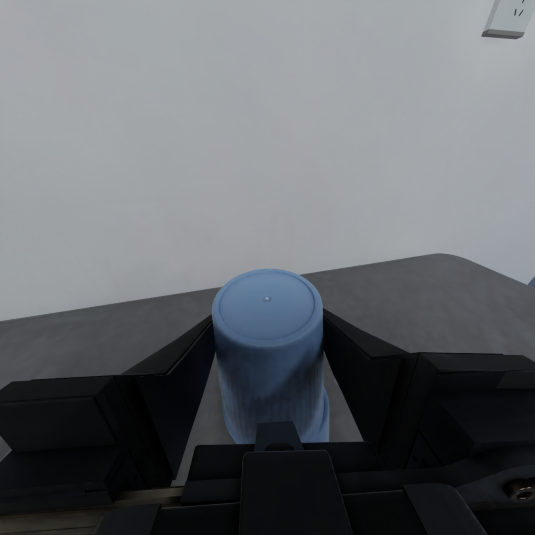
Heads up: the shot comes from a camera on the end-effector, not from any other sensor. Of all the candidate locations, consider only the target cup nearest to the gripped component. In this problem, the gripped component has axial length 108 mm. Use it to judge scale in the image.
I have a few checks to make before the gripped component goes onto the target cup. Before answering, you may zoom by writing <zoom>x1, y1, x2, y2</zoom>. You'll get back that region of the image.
<zoom>90, 220, 350, 480</zoom>
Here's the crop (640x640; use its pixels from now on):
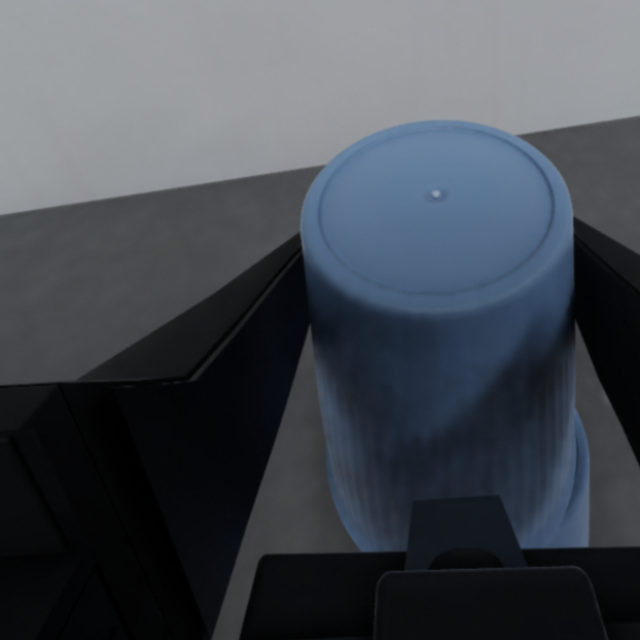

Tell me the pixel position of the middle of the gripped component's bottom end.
(449, 421)

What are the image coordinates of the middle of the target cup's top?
(507, 435)

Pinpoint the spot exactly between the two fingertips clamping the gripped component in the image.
(438, 235)

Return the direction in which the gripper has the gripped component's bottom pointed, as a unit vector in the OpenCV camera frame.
[0.04, 0.83, 0.56]

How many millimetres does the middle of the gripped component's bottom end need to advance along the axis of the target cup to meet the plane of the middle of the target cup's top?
12.0 mm

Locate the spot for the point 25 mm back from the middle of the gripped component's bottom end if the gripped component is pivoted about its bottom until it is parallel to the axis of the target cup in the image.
(447, 381)

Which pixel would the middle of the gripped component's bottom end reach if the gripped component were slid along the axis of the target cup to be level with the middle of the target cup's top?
(450, 438)

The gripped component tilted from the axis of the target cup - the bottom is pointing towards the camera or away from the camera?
Away

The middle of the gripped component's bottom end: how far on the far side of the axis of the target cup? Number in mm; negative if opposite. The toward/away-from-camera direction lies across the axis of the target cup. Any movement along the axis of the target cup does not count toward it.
-2.6
